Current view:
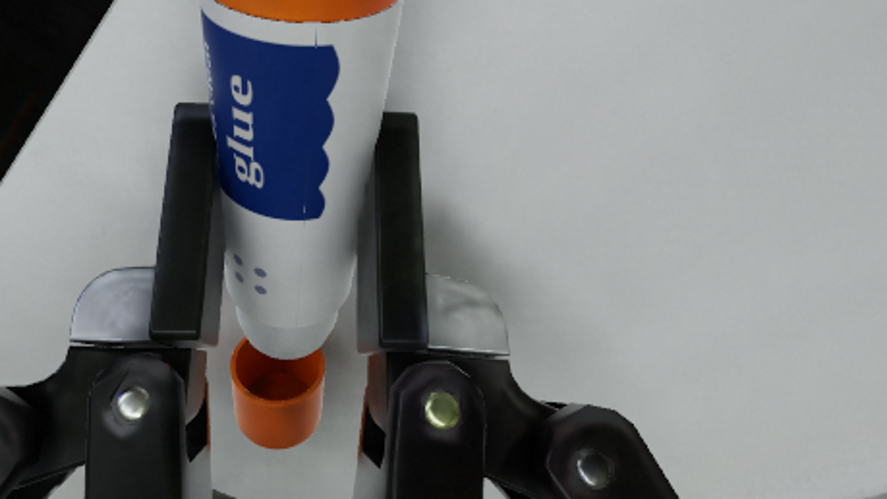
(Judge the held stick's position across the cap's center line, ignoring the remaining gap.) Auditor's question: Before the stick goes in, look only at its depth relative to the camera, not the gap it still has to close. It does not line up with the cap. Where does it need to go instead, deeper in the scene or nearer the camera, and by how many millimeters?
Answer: Deeper in the scene, 8 mm
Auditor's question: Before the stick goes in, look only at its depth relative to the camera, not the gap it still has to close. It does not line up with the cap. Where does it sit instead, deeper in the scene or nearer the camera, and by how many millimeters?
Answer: Nearer the camera, 8 mm
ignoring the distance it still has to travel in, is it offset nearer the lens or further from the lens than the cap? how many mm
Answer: nearer the lens, 8 mm
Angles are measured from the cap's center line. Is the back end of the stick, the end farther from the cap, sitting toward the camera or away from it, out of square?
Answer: Toward the camera
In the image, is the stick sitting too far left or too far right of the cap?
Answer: Right
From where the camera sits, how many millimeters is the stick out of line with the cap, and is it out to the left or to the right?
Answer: 2 mm, to the right
